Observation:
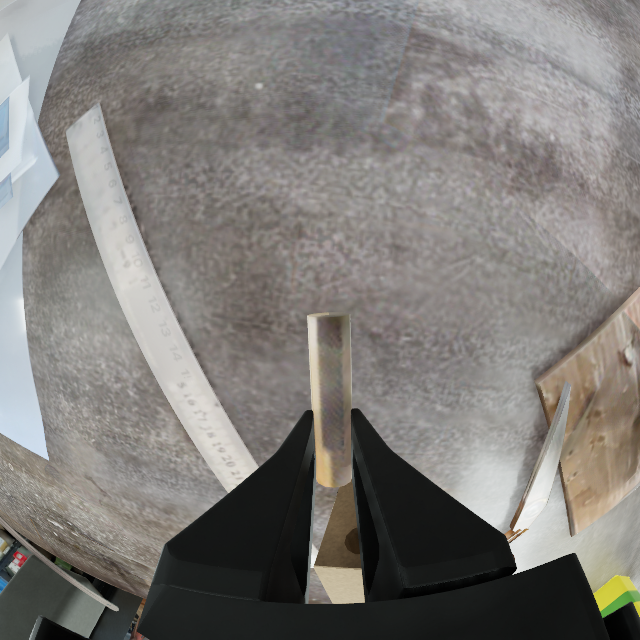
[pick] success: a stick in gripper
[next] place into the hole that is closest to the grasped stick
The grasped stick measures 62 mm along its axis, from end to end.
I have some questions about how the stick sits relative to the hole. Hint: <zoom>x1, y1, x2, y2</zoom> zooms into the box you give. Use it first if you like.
<zoom>240, 320, 490, 570</zoom>
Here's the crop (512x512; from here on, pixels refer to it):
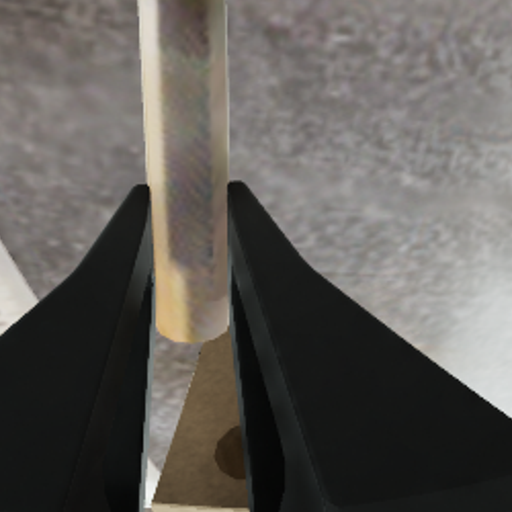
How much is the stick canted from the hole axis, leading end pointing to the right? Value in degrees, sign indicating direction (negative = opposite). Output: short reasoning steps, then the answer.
Leading end at (192, 322)
50 mm back along its center line: (182, 63)
If it were straight, that would be at (123, 80)
The difference has a component of 62.7 px to the right
At about 6.33 px/mm, that's 62.7 / 6.33 = 9.9 mm
Its back end leans asin(9.9 / 50) = 11° that way, so its leading end points to the left
Answer: -11
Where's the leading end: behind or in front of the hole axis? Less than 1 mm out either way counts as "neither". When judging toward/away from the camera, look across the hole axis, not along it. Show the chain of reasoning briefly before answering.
Leading end at (192, 322), hole at (254, 449)
Gap along the axis ≈ 32.3 mm
Pushed straight in, it lands at (224, 425)
Its miss has a component of 30.8 px away from the viewer
Scale that way ≈ 3.49 px/mm
Offset = 30.8 / 3.49 = 8.8 mm
Answer: behind
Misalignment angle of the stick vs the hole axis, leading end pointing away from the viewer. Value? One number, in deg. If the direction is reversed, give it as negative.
-5
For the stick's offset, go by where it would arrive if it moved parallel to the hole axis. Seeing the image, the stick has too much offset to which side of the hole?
The left
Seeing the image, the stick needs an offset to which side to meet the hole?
The right
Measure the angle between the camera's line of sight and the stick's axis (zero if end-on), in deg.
55 degrees
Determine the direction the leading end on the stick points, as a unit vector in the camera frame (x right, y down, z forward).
[0.05, 0.99, 0.13]
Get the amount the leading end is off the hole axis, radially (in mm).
9.9 mm
